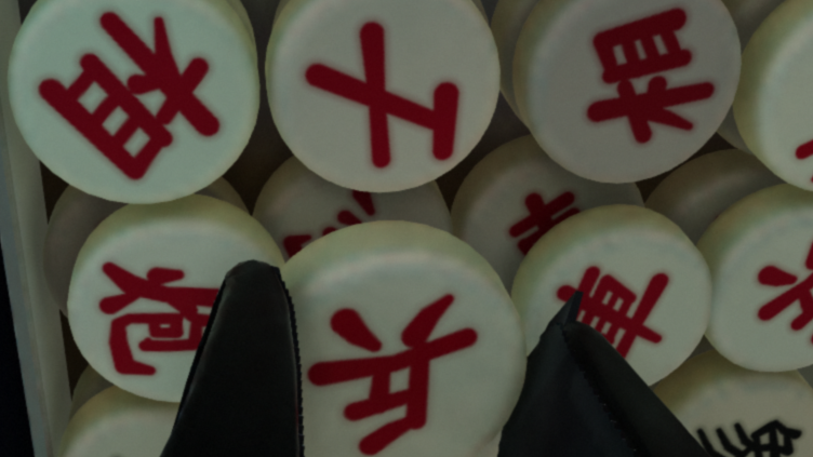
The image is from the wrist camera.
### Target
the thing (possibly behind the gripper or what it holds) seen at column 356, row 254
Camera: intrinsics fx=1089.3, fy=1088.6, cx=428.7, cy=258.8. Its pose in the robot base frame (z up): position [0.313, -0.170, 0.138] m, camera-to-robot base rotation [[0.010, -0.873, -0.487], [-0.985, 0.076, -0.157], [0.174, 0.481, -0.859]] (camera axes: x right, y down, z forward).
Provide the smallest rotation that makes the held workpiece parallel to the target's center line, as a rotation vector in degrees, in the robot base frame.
[0, -4, 0]

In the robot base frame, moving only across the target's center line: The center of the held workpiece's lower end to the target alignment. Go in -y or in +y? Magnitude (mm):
1.0 mm -y

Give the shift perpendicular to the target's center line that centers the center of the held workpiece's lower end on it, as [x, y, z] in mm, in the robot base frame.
[-8.2, -1.0, 0.0]

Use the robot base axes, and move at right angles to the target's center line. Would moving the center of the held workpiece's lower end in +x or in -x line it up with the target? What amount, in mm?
8.2 mm -x

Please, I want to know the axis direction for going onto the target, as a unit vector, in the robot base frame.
[0.00, 0.00, -1.00]

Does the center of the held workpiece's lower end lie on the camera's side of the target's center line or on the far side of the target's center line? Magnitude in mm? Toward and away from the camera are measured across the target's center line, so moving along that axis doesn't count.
8.2 mm to the camera's side

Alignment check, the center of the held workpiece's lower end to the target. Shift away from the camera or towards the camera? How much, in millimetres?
8.2 mm away

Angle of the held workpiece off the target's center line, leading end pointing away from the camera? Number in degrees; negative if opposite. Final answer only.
+4

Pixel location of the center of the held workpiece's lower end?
(381, 334)

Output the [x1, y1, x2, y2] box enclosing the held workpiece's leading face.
[249, 214, 507, 443]

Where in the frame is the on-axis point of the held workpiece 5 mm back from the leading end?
(387, 359)

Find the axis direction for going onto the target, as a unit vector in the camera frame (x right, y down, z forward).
[-0.17, -0.48, 0.86]

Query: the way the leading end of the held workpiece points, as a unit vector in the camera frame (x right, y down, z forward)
[-0.17, -0.42, 0.89]

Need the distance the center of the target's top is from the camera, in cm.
14.2 cm

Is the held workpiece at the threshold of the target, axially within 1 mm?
No

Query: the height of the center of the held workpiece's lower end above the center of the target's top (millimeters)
31.9

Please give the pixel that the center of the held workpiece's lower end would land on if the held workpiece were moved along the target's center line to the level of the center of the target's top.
(346, 198)

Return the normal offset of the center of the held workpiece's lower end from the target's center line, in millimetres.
8.2
